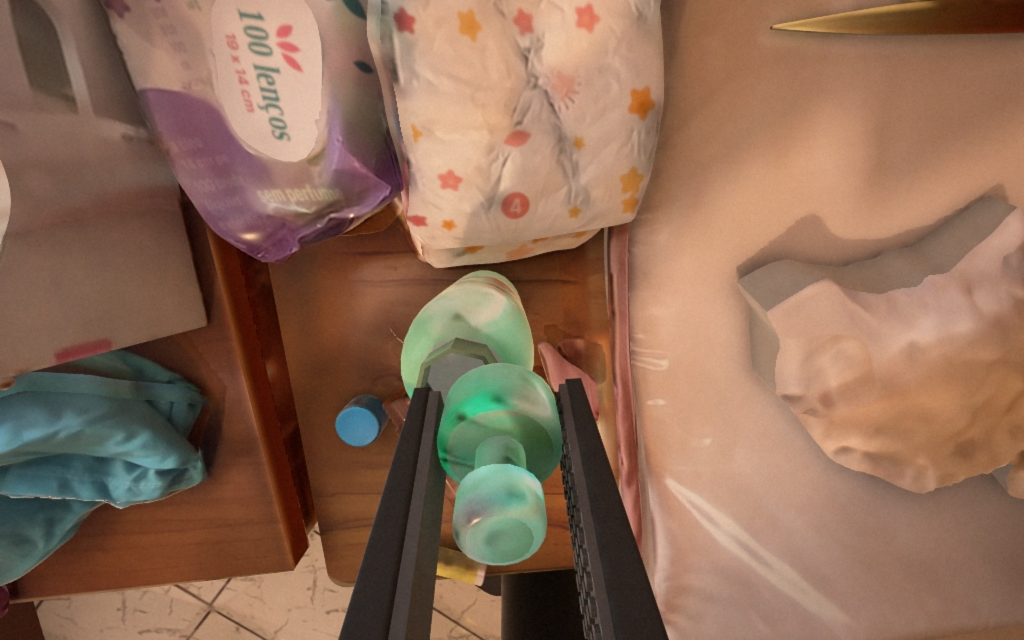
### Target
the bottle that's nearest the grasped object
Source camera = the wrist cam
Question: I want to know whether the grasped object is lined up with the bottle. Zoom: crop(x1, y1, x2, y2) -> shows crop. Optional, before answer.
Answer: crop(300, 310, 600, 610)
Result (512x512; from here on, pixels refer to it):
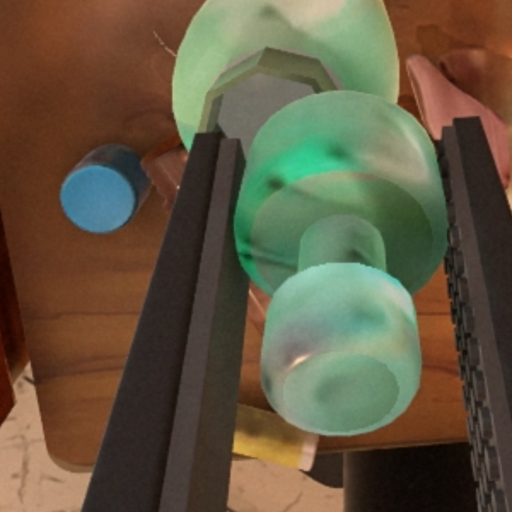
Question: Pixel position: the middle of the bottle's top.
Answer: [269, 138]
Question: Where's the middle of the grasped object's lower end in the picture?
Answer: [342, 172]
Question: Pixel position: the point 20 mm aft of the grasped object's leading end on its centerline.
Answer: [341, 255]
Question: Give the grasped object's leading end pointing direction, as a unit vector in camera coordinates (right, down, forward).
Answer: [-0.02, -0.40, 0.92]
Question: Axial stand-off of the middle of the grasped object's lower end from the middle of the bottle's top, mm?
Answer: 5.9 mm
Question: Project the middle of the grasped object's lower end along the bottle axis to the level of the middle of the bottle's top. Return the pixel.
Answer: [342, 159]
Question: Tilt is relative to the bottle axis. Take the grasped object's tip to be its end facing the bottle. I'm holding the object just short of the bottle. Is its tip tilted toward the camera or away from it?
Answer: Toward the camera.
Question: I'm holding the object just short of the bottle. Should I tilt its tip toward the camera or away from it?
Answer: Away from the camera.
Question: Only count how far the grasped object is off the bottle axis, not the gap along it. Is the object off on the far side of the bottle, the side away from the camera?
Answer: Yes
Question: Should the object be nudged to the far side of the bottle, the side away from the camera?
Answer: No
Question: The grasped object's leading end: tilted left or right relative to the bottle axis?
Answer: left
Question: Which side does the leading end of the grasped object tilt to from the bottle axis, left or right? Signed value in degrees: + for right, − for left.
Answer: -3
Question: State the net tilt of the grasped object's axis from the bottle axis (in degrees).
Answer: 13
